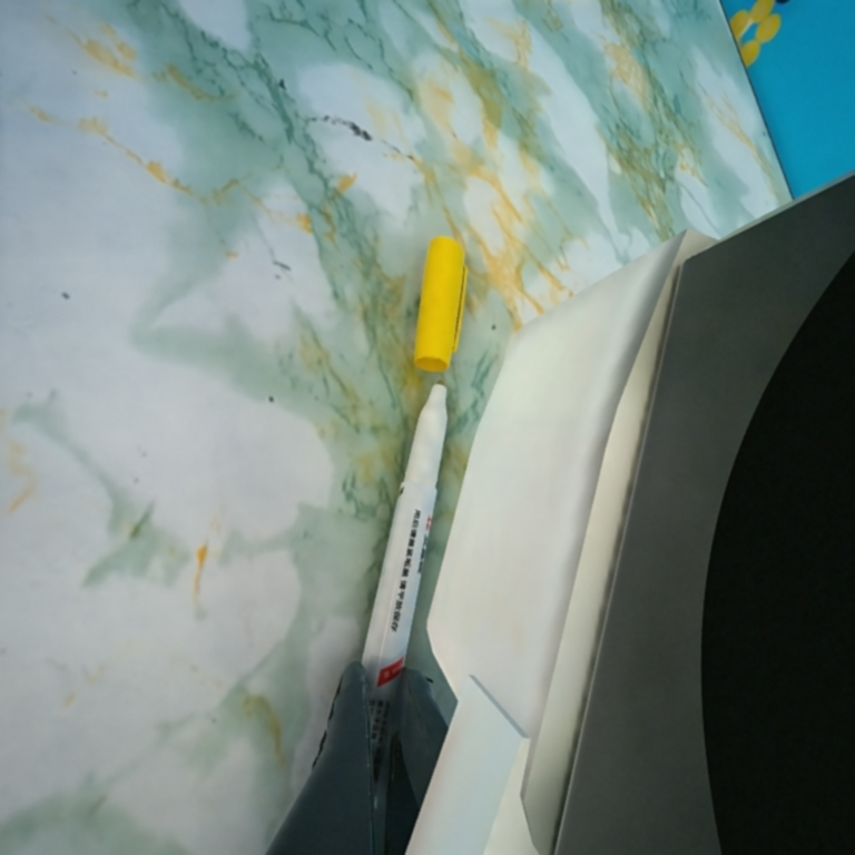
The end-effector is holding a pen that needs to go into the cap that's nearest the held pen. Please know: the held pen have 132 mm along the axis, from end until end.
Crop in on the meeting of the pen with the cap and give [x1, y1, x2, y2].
[370, 330, 540, 500]
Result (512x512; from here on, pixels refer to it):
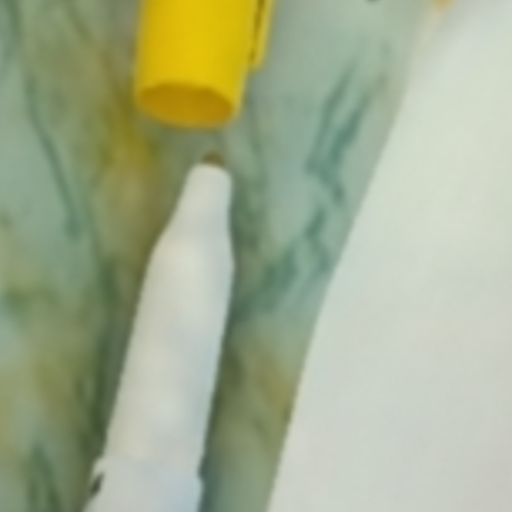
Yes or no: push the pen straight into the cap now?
No. Swing the pen's rear end 4 deg right, pivoting on its leading end. Shift the pen 3.5 mm left. Then push it straight in.
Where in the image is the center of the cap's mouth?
(185, 105)
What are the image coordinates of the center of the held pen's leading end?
(215, 151)
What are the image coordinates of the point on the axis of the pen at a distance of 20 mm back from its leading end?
(175, 342)
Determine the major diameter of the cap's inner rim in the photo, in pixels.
94
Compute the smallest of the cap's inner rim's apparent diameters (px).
40
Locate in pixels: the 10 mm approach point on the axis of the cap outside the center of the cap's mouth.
(173, 198)
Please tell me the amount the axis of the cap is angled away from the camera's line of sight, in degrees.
65
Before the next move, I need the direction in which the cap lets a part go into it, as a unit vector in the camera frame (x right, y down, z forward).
[0.12, -0.94, 0.31]
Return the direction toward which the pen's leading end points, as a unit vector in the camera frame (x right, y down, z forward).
[0.19, -0.93, 0.32]
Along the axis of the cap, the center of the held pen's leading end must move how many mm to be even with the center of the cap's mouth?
4.6 mm
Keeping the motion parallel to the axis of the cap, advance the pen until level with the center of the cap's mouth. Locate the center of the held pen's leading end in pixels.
(220, 109)
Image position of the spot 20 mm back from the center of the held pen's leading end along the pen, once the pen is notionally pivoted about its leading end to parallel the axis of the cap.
(191, 345)
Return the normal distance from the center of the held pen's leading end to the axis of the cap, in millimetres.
3.5
